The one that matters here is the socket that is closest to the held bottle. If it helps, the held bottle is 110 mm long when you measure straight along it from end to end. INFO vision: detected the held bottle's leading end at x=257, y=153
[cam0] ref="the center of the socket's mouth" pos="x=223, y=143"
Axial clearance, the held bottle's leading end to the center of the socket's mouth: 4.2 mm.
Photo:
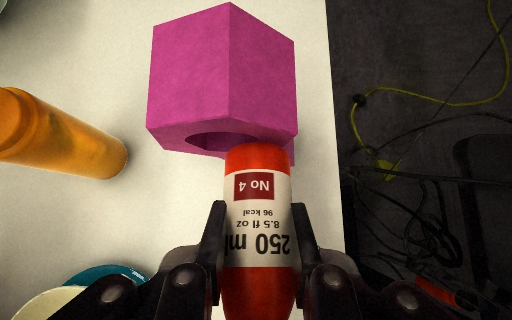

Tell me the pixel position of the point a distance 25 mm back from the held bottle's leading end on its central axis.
x=257, y=201
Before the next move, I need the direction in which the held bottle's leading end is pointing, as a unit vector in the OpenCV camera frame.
[-0.01, -0.92, 0.40]
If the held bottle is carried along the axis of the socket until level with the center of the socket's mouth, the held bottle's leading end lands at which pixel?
x=257, y=146
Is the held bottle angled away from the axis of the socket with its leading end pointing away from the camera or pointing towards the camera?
Away
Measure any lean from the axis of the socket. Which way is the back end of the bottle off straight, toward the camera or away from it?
Toward the camera, by 12.2°.
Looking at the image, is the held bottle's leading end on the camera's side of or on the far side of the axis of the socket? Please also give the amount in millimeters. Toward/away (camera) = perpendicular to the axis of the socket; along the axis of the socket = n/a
5.4 mm to the far side
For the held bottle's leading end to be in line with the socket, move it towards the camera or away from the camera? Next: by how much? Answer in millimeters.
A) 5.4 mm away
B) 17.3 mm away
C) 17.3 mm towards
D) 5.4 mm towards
D
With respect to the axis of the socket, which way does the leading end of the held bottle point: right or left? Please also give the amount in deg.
0.9° right
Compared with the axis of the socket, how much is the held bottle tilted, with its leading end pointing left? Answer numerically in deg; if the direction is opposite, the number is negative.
-0.9
